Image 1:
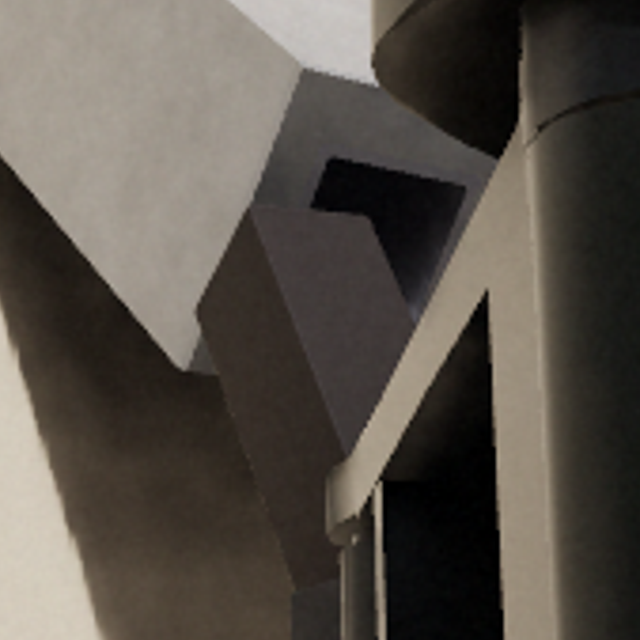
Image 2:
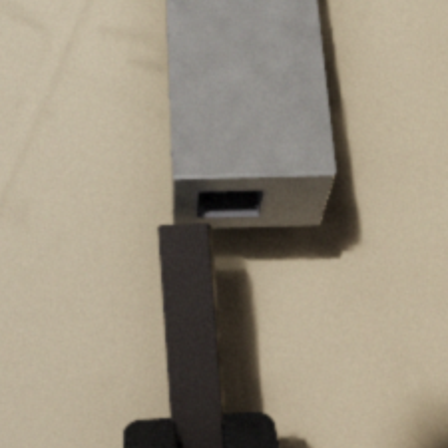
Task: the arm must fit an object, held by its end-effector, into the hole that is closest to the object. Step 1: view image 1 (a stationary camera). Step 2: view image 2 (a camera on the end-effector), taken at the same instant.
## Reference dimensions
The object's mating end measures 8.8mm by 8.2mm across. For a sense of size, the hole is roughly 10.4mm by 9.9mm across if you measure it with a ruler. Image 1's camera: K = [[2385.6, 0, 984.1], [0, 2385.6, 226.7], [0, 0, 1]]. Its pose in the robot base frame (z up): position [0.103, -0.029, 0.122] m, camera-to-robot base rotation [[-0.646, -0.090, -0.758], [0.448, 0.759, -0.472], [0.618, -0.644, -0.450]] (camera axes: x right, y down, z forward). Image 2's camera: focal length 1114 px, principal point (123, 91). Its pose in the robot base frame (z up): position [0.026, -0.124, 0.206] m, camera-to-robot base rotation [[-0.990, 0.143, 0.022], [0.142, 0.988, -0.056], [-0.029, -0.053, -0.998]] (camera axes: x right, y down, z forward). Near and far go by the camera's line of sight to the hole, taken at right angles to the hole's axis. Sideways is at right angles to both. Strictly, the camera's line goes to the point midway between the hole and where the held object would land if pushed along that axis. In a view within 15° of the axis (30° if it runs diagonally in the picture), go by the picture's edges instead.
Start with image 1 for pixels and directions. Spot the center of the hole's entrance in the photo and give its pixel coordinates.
(370, 248)
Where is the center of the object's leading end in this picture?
(280, 260)
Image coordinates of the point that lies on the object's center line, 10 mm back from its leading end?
(327, 385)
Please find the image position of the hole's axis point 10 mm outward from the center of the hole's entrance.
(442, 316)
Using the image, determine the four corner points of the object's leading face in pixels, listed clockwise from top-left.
(245, 200), (369, 213), (313, 316), (190, 308)
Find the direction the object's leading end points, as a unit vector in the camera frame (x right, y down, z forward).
[-0.43, -0.70, 0.57]
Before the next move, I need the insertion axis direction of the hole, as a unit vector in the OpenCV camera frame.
[-0.60, -0.40, 0.70]
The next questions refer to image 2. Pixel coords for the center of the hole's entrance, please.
(229, 204)
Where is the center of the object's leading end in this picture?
(185, 224)
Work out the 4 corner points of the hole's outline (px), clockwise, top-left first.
(198, 192), (263, 190), (259, 216), (197, 217)
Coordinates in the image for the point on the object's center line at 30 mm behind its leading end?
(196, 423)
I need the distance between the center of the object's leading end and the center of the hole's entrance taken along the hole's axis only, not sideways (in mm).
2.7 mm
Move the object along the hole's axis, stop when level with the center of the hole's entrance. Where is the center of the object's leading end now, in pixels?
(184, 208)
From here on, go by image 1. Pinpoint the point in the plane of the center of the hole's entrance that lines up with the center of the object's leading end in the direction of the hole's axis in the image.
(262, 242)
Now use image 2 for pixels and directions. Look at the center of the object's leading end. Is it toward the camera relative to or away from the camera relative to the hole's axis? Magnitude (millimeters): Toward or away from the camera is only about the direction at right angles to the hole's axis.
away, 0.6 mm
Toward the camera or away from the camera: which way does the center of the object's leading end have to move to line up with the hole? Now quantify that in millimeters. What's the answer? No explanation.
toward, 0.6 mm
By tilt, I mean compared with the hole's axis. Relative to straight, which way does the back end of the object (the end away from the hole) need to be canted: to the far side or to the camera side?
Camera side
